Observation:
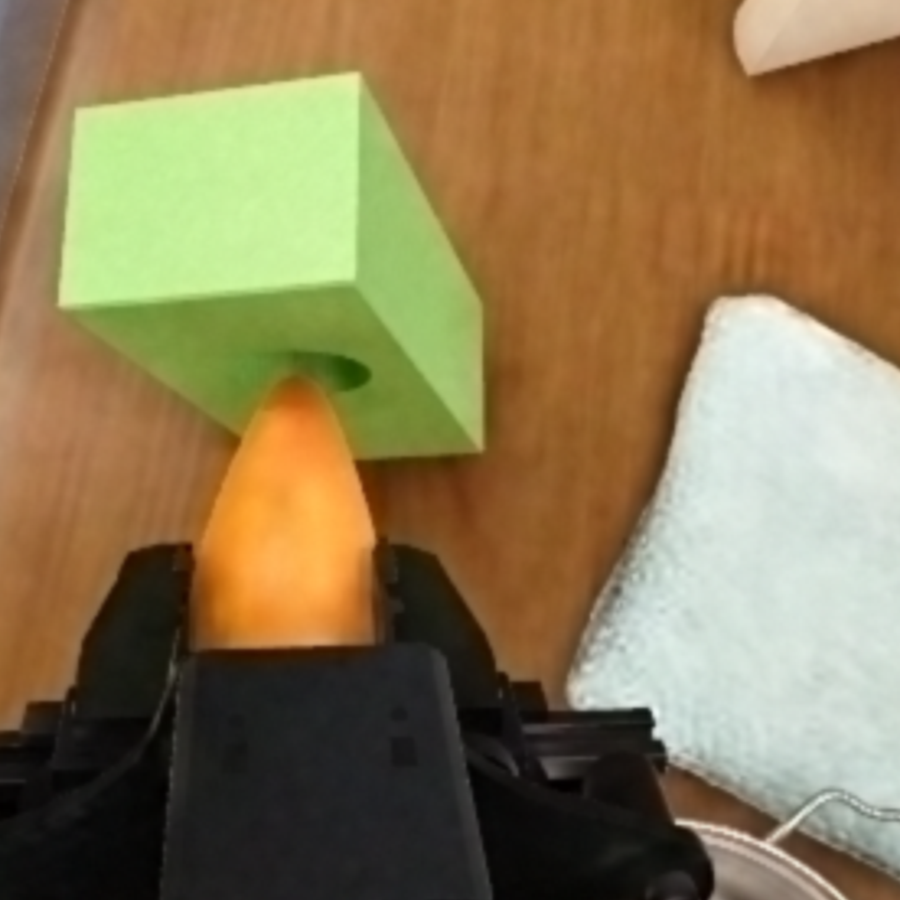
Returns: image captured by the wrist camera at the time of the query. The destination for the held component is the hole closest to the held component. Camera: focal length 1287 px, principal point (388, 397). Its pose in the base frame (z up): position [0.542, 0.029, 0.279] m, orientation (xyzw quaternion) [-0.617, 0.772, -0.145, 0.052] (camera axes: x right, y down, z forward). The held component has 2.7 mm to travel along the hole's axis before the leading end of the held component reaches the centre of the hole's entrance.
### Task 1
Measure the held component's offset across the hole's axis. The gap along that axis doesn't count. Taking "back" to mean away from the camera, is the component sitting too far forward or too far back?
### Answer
too far forward
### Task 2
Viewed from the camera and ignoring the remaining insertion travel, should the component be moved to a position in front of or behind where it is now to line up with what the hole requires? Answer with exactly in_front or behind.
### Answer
behind
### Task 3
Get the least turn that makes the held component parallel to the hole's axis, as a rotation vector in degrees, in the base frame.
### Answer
[0, 1, 1]
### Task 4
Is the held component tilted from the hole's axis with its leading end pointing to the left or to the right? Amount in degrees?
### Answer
right, 0.6°
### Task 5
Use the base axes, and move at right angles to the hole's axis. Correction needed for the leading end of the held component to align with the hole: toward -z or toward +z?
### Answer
-z
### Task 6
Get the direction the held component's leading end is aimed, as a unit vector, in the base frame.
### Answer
[0.97, -0.25, 0.02]
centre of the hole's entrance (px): (300, 373)
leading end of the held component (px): (297, 375)
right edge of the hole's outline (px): (372, 376)
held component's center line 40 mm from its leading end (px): (287, 616)
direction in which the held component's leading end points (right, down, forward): [0.02, -0.96, 0.27]
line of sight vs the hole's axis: 72.1°
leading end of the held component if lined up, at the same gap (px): (299, 388)
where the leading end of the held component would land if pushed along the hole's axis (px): (298, 360)
